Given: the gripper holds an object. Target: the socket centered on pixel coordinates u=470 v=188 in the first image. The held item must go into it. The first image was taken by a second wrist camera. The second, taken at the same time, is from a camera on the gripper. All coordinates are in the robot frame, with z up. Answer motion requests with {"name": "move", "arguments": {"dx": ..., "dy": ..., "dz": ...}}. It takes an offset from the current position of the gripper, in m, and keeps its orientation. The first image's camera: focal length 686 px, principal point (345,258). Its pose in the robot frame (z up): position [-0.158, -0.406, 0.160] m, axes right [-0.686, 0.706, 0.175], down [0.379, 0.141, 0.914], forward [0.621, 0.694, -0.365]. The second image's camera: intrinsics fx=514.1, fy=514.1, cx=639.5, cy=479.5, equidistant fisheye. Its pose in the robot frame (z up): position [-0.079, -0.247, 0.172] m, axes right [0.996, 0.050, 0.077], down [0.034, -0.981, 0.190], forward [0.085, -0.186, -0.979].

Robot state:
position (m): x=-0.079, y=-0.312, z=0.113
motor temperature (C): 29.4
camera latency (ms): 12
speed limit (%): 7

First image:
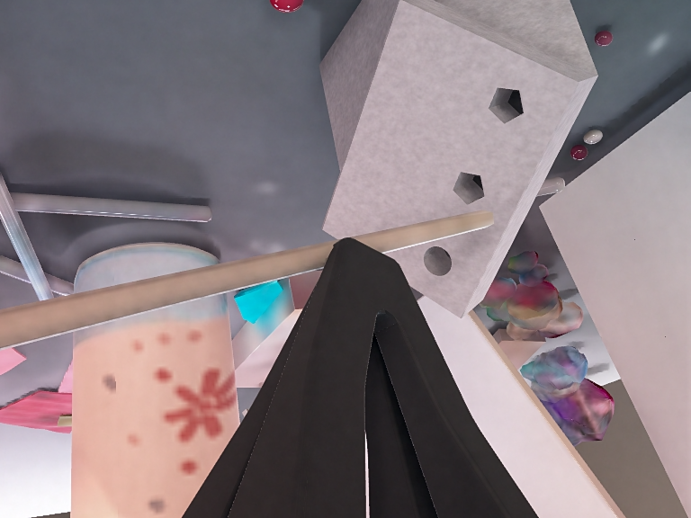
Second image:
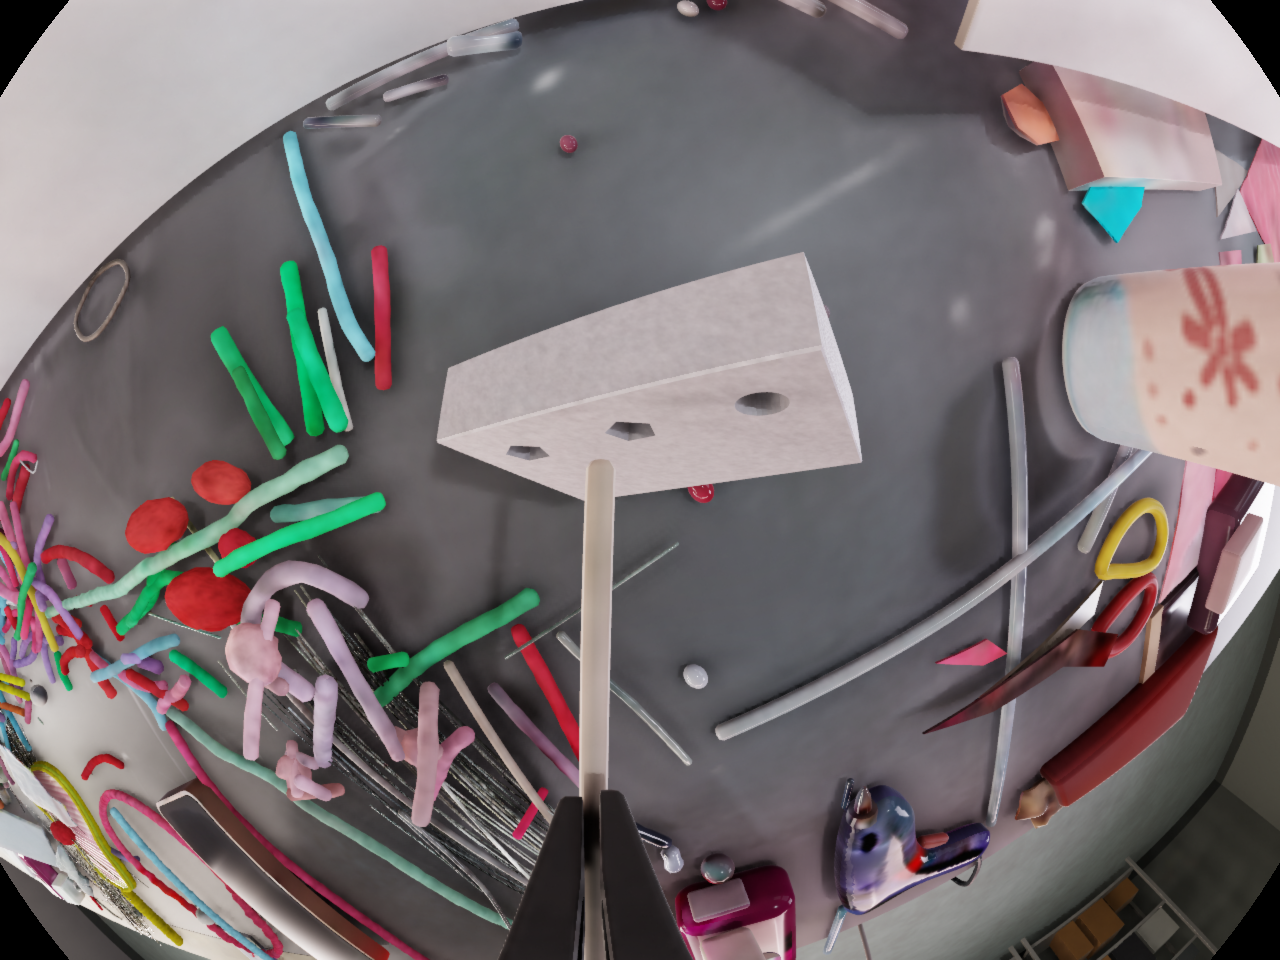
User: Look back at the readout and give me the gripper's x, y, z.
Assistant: x=-0.079, y=-0.312, z=0.113
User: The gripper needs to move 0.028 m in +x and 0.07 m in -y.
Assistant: {"name": "move", "arguments": {"dx": 0.028, "dy": -0.070, "dz": 0.000}}
